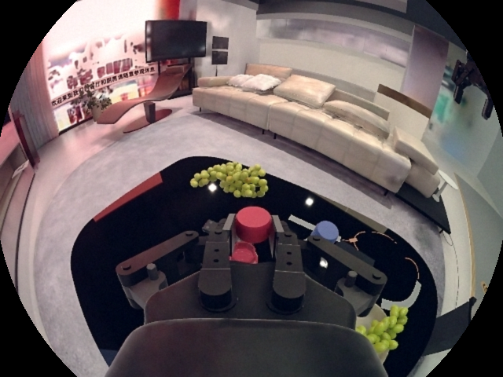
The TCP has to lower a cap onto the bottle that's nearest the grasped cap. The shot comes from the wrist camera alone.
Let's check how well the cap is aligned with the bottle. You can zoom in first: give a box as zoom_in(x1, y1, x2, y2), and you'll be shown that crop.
zoom_in(200, 180, 300, 280)
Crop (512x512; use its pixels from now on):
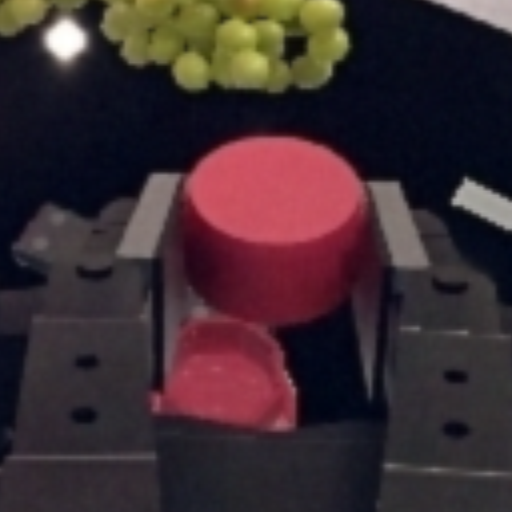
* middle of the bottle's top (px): [222, 369]
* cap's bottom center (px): [272, 259]
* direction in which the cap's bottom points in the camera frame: [-0.02, 0.87, 0.50]
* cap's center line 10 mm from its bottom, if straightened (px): [277, 224]
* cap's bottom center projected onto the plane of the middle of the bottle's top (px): [260, 338]
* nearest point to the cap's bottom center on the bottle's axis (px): [228, 293]
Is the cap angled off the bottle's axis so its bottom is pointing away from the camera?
no
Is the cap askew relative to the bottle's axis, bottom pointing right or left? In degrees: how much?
4° right
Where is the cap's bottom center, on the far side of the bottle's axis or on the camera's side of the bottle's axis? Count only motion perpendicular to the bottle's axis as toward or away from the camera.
far side
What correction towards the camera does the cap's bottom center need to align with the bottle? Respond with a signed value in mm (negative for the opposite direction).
+7.8
